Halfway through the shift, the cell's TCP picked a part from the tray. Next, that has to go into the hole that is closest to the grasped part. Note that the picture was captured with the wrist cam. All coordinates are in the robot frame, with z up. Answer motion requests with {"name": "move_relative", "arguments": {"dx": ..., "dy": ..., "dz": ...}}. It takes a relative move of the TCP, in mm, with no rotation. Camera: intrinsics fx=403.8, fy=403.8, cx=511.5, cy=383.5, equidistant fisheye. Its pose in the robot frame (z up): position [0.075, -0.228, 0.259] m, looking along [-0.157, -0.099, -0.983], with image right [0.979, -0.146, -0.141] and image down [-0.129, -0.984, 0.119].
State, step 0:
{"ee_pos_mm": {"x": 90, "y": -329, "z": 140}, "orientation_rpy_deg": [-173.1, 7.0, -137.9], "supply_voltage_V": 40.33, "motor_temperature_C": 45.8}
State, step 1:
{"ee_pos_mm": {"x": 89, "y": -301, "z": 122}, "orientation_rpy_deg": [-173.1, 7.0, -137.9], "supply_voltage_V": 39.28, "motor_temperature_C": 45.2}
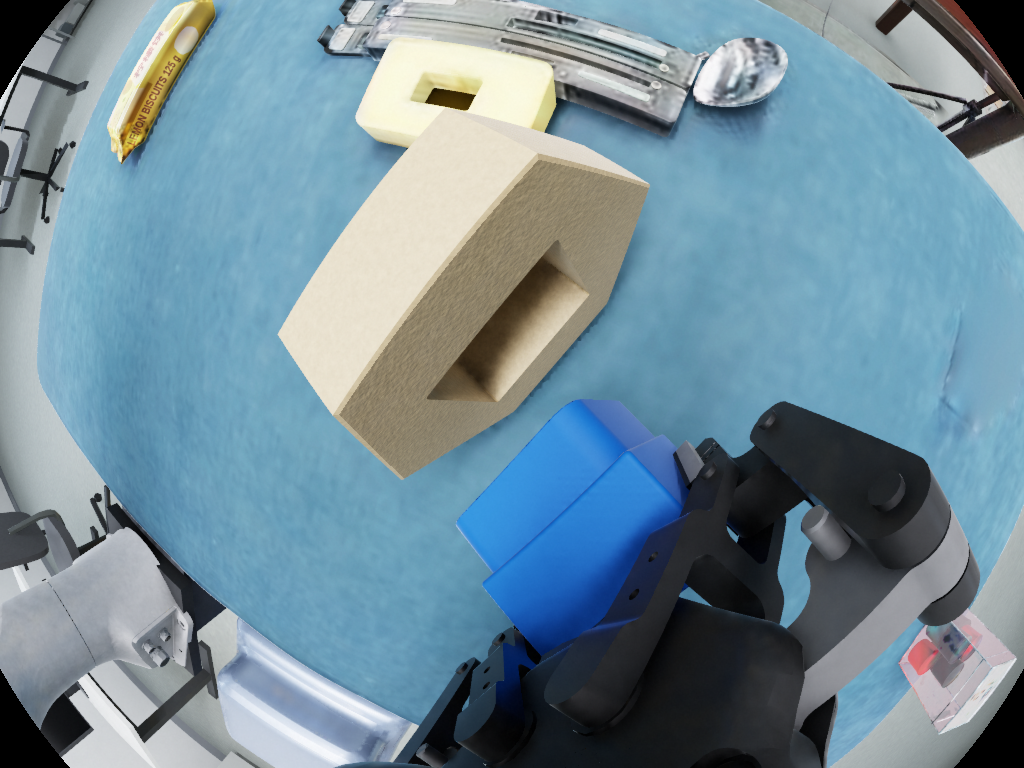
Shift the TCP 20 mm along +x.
{"name": "move_relative", "arguments": {"dx": 20, "dy": 0, "dz": 0}}
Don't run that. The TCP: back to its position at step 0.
{"name": "move_relative", "arguments": {"dx": 1, "dy": -28, "dz": 18}}
